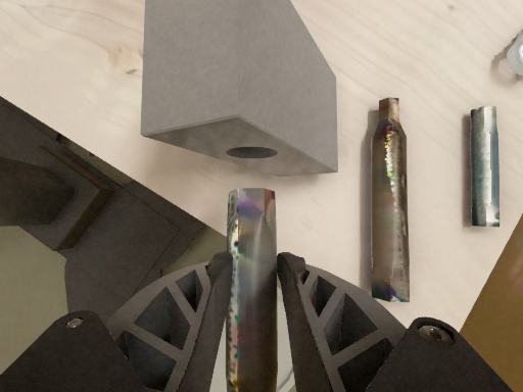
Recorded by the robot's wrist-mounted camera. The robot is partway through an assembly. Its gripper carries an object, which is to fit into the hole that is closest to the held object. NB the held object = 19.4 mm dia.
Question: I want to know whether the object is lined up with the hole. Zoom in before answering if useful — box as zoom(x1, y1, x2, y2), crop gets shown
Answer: zoom(80, 112, 360, 392)
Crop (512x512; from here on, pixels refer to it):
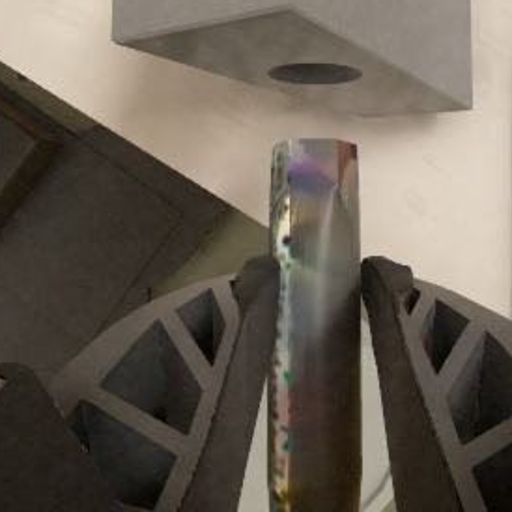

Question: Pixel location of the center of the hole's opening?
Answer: [314, 74]

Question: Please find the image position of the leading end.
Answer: [314, 144]

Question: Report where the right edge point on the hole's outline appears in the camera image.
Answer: [362, 75]

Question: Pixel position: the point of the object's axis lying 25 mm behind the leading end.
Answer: [314, 262]

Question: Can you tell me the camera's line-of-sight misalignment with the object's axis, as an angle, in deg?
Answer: 81.7

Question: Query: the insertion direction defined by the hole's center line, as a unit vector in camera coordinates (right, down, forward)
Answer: [0.00, -1.00, 0.08]

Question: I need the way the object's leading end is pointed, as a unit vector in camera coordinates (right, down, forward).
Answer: [-0.01, -0.99, 0.13]

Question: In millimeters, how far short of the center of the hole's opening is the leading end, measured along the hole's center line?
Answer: 16.5 mm

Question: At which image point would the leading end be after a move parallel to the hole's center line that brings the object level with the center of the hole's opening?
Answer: [315, 69]

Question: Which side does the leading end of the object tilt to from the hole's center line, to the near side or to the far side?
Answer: far side

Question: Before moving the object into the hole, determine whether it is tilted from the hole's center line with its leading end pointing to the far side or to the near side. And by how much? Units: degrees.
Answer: 2.7 deg to the far side

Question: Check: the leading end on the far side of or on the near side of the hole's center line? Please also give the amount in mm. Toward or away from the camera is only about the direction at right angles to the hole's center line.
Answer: 5.6 mm to the near side

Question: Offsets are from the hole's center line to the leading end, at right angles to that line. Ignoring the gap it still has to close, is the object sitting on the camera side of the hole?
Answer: Yes
